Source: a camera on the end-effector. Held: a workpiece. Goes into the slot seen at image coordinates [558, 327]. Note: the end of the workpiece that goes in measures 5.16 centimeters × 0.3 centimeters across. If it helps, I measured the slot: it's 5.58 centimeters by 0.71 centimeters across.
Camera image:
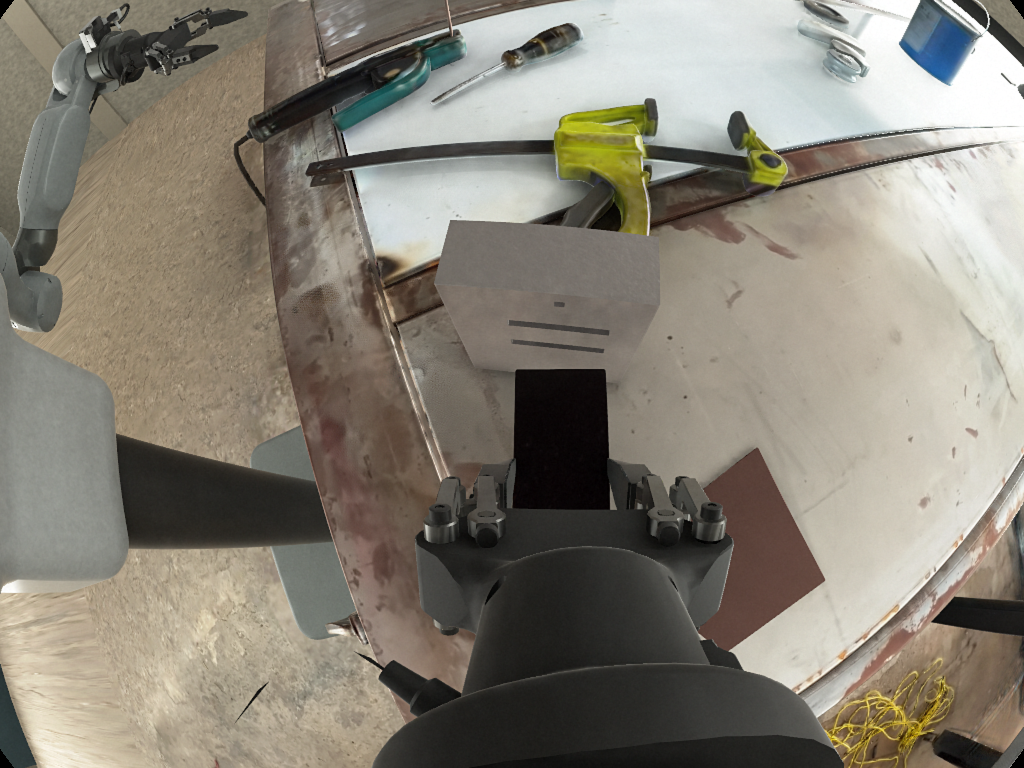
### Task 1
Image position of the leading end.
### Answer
(560, 369)
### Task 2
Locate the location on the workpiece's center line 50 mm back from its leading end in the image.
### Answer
(561, 457)
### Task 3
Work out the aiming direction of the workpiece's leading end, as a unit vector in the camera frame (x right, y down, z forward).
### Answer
[0.02, -0.95, 0.31]
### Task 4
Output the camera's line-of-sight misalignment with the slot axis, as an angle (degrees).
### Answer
66 deg
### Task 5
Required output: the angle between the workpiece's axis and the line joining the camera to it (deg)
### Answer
70 deg
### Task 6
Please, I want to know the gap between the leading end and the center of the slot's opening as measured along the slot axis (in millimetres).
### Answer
16 mm
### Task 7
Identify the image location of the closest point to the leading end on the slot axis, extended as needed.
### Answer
(555, 355)
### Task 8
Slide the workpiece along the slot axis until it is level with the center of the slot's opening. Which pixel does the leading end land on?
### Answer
(563, 343)
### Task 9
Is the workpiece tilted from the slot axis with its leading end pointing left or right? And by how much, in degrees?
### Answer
Left, 7 deg
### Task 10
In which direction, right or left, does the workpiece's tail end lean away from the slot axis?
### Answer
Right
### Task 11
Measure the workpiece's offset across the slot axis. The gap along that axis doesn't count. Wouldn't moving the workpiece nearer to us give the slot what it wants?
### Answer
Yes
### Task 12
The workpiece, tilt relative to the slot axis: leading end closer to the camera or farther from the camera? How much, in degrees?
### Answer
Farther, 1 deg
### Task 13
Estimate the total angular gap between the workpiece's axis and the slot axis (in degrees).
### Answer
7 deg
